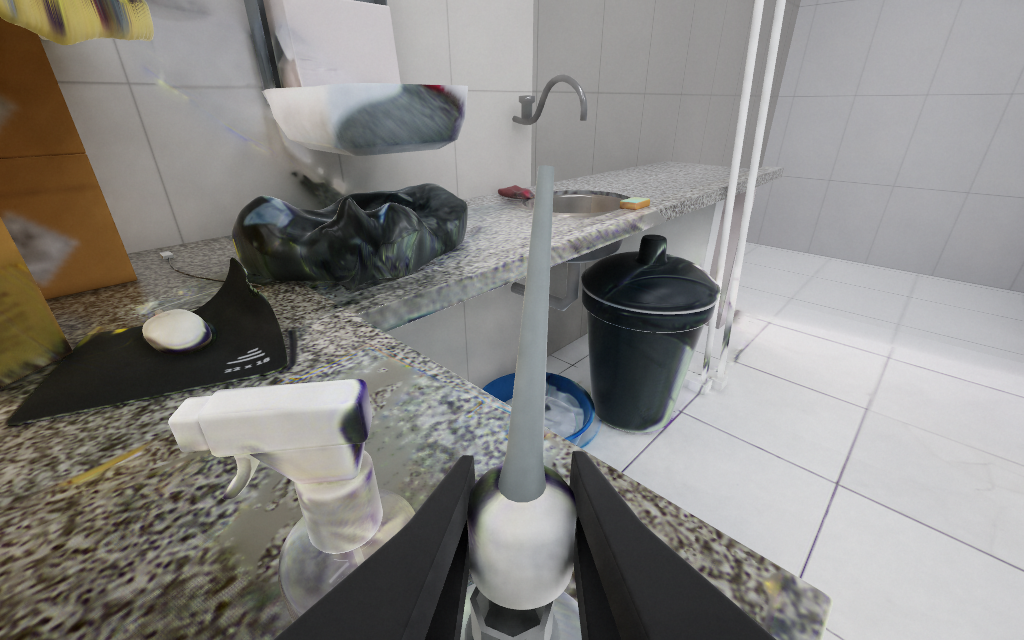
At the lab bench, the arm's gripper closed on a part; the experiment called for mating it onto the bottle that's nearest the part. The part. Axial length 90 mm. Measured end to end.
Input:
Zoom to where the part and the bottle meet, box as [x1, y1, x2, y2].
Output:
[260, 200, 700, 640]
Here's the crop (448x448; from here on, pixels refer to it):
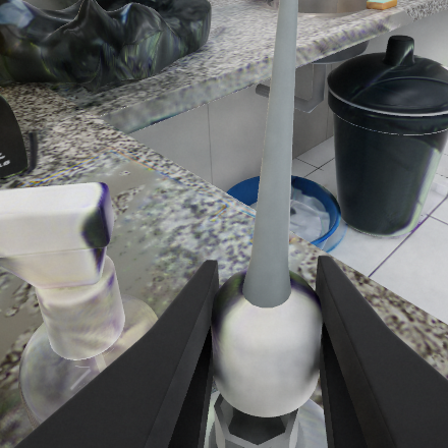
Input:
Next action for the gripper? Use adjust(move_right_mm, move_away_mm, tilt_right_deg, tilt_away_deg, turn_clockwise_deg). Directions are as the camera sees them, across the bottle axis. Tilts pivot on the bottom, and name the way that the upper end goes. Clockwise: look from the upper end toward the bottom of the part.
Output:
adjust(-2.2, -5.4, 0, -4, 0)
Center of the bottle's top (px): (256, 404)
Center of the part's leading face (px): (265, 365)
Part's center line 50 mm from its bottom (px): (268, 182)
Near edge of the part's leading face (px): (266, 417)
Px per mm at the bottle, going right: 4.3
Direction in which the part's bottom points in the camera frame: [0.00, 0.93, 0.38]
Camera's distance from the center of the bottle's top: 12.4 cm
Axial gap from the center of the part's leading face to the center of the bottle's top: 6 mm
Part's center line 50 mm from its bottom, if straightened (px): (268, 193)
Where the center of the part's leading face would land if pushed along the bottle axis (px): (265, 382)
